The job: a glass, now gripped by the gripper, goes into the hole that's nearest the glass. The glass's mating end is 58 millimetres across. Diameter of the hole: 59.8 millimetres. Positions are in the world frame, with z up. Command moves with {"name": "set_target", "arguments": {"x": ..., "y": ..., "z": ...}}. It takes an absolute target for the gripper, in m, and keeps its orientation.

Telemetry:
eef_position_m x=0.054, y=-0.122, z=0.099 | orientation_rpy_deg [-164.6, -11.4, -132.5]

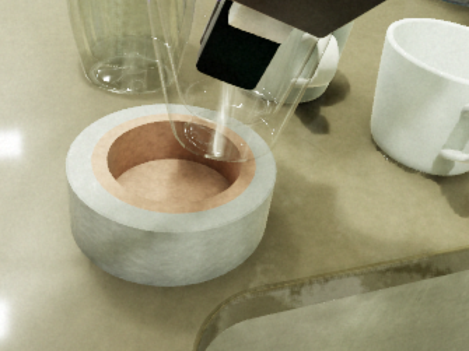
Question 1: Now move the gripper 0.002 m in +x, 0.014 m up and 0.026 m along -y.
{"name": "set_target", "arguments": {"x": 0.056, "y": -0.148, "z": 0.113}}

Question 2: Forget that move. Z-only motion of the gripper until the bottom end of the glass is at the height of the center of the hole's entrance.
{"name": "set_target", "arguments": {"x": 0.054, "y": -0.122, "z": 0.082}}
